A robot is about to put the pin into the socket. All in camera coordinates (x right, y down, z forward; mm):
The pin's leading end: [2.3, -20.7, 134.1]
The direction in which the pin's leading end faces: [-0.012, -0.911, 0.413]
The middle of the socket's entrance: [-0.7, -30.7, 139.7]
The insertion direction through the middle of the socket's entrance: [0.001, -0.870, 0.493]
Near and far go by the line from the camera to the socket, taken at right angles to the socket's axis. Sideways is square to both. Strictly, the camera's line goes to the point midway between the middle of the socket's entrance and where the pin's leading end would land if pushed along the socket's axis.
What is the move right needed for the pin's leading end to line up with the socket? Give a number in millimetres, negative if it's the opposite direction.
-3.0
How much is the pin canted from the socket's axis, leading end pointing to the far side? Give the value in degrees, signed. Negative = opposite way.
-5
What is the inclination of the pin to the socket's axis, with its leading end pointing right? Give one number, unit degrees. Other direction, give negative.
-1
